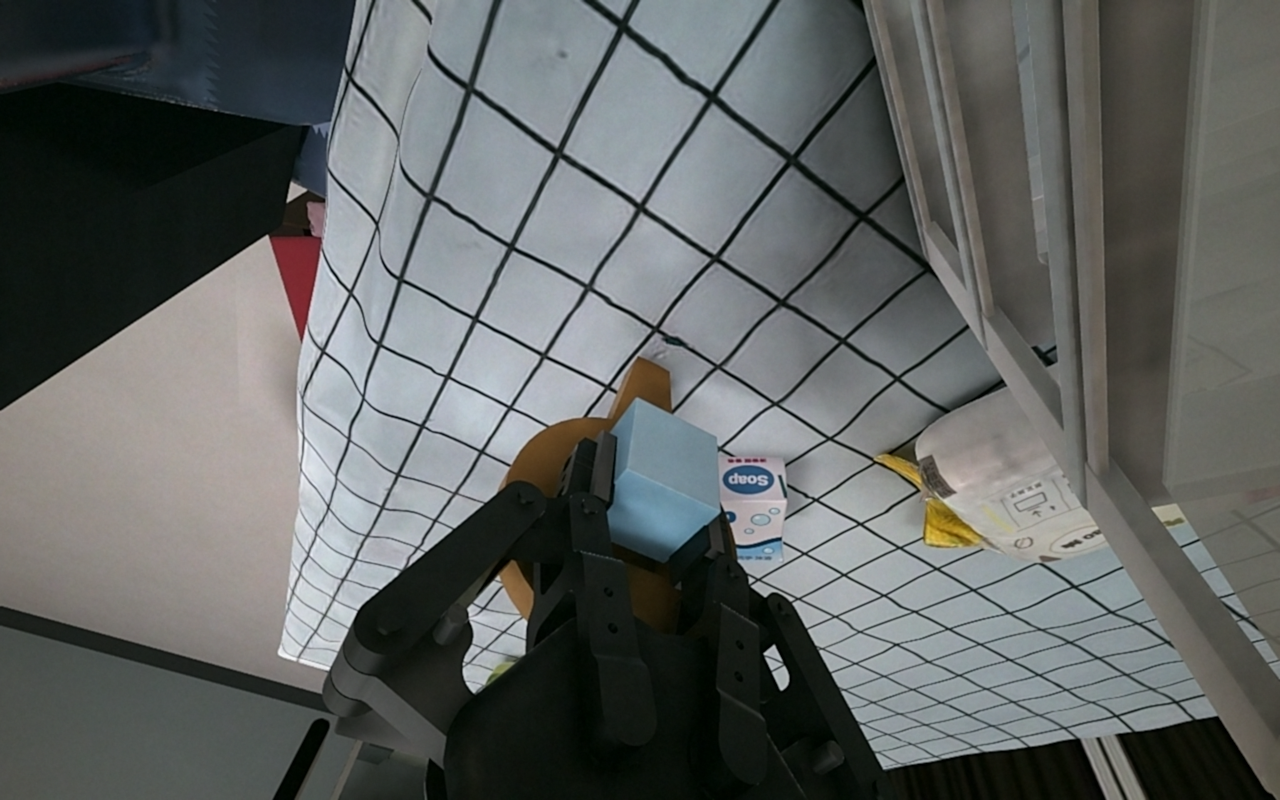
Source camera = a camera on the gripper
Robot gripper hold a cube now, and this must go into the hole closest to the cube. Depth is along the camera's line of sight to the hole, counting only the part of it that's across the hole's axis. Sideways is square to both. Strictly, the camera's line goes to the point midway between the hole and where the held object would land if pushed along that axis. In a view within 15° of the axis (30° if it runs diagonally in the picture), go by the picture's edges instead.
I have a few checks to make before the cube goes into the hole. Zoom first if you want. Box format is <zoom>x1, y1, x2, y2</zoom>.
<zoom>530, 400, 750, 620</zoom>
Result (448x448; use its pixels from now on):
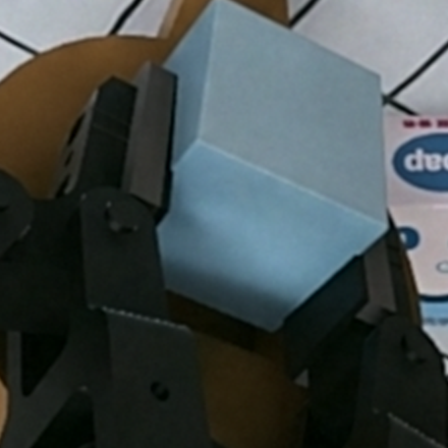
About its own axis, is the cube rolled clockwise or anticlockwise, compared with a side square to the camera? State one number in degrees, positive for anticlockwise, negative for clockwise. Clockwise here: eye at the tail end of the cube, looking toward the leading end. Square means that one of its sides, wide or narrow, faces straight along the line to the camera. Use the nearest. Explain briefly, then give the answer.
Across its leading end, its midline runs from (112, 180) to (277, 252)
Square to the camera, that would run from (128, 152) to (267, 283)
So it's rolled about 27° anticlockwise
Final answer: +27
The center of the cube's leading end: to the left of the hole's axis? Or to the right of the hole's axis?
left
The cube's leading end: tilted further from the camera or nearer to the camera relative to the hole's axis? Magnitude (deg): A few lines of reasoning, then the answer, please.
If it were straight, the cube would be seen about 42° from end-on
It's seen about 45° from end-on
Its tail end leans 45 - 42 = 3° further from the camera, so its leading end points nearer to the camera
Final answer: 3 degrees nearer
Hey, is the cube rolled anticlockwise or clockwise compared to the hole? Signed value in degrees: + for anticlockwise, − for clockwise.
0
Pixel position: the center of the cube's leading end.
(197, 217)
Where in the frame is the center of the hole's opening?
(206, 241)
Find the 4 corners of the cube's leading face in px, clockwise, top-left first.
(127, 110), (281, 180), (273, 334), (95, 261)
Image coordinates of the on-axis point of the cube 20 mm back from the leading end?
(252, 156)
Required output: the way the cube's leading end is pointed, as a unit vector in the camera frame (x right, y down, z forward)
[-0.50, 0.65, 0.58]
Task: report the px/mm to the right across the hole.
5.4
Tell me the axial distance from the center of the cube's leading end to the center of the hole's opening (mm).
3.3
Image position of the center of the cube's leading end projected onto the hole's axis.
(214, 233)
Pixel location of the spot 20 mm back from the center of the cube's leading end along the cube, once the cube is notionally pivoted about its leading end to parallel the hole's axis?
(249, 159)
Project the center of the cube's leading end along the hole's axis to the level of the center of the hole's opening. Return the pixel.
(189, 226)
